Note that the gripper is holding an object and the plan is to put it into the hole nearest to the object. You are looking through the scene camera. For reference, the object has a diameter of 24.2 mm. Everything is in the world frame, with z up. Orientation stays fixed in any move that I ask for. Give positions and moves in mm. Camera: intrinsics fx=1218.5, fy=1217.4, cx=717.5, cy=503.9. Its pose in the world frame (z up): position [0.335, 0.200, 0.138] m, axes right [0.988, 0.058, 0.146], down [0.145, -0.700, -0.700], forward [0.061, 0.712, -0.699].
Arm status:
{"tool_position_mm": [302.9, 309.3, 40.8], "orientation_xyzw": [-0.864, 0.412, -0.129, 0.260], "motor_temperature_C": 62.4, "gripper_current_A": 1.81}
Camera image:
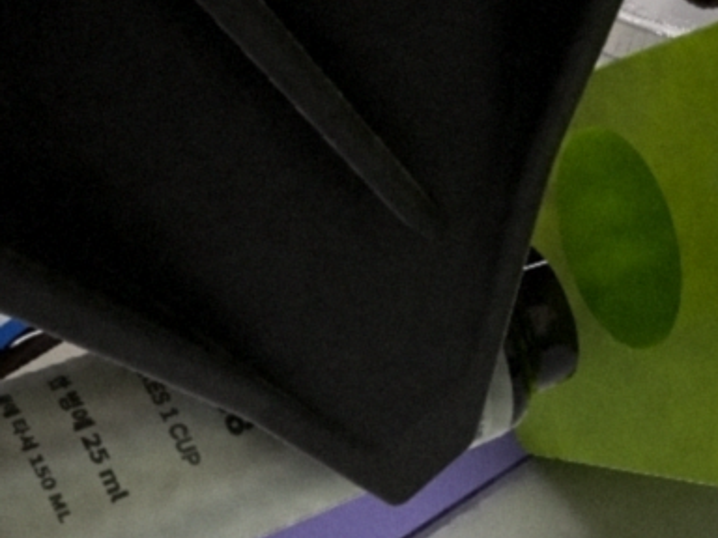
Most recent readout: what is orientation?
[-0.864, 0.412, -0.129, 0.260]
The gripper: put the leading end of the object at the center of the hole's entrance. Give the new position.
[311.0, 317.3, 47.2]
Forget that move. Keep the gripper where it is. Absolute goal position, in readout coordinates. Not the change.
[302.9, 309.3, 40.8]
